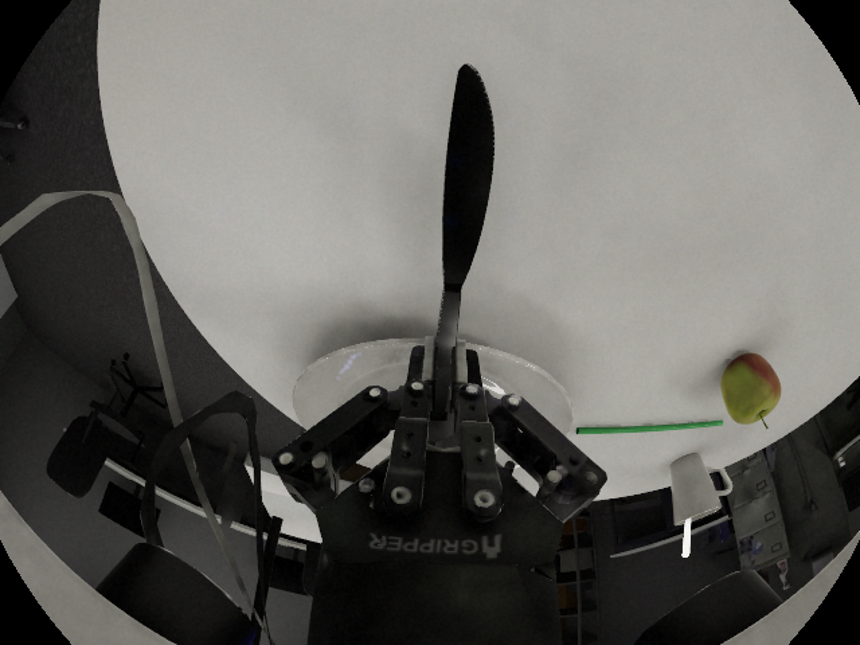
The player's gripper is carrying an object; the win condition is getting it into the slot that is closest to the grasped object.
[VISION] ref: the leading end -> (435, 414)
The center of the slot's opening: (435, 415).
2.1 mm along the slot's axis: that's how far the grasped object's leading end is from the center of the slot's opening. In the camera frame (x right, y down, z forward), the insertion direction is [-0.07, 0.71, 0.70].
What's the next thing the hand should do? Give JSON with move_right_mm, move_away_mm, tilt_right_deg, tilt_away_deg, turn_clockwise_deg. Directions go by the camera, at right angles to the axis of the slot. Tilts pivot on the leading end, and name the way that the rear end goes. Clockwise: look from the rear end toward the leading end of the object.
{"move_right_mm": 0.0, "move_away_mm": 0.6, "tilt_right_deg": 1, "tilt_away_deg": 0, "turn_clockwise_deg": 0}
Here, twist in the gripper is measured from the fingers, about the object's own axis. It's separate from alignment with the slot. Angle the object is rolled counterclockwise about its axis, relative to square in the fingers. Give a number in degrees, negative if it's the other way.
+2
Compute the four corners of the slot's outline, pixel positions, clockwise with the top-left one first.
(424, 410), (447, 411), (447, 421), (424, 420)
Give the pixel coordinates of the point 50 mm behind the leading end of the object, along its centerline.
(441, 372)
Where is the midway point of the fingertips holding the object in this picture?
(443, 350)
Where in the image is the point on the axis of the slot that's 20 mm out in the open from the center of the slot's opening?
(438, 401)
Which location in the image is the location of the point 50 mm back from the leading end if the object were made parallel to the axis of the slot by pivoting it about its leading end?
(443, 372)
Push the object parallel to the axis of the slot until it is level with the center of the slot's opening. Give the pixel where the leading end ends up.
(435, 416)
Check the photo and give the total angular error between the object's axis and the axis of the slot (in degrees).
1 degree
